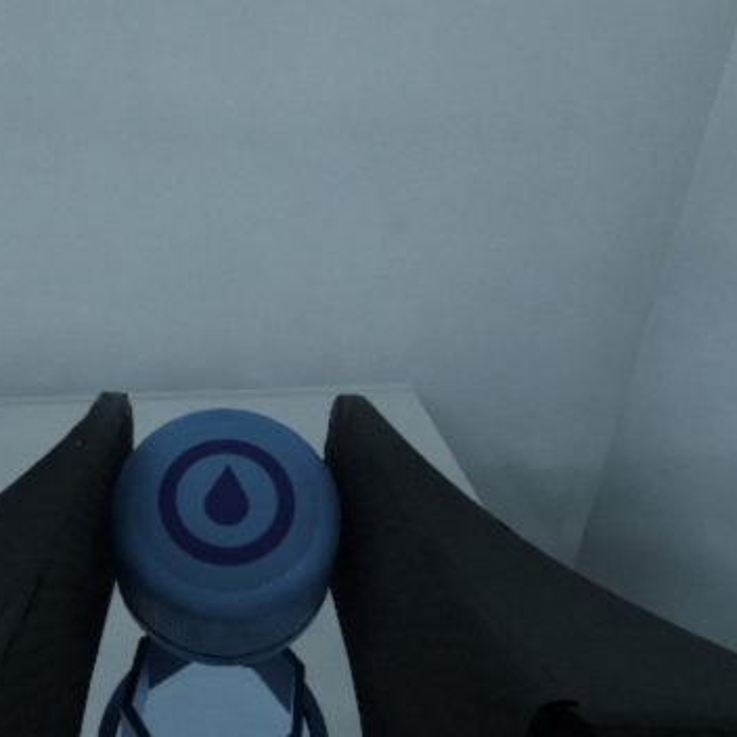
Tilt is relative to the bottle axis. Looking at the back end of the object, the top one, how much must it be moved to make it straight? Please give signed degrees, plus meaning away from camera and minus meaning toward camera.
+16°

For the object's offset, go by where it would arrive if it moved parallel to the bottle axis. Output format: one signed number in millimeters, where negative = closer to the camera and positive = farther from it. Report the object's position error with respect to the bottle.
12.2

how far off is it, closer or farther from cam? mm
farther, 12.2 mm

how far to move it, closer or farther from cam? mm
closer, 12.2 mm
